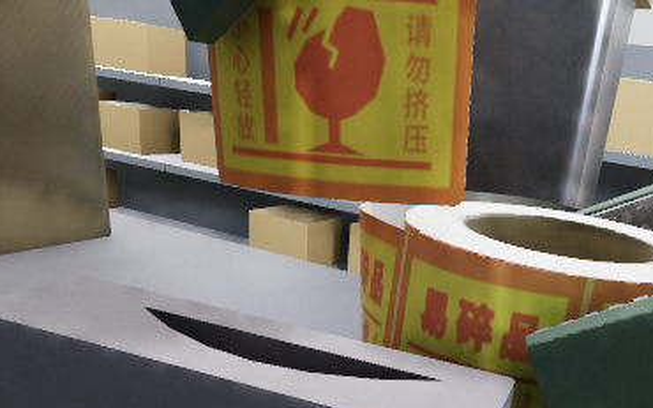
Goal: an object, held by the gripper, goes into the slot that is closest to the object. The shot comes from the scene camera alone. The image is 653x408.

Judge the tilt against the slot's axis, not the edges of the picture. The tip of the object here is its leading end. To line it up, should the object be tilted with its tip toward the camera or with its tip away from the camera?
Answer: Tilt it 2° with its tip away from the camera.
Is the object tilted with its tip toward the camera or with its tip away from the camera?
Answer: It's tilted 2° with its tip toward the camera.
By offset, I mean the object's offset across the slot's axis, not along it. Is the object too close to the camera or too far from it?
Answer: Too far
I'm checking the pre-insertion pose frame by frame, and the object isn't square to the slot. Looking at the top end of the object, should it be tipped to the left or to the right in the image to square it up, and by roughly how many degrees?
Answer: To the right, about 4°
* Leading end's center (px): [326, 195]
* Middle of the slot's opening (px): [269, 350]
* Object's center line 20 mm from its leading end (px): [323, 80]
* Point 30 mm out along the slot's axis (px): [272, 148]
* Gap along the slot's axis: 19 mm
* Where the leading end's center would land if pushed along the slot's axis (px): [321, 293]
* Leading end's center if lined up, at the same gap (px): [271, 225]
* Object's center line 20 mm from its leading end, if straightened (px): [331, 80]
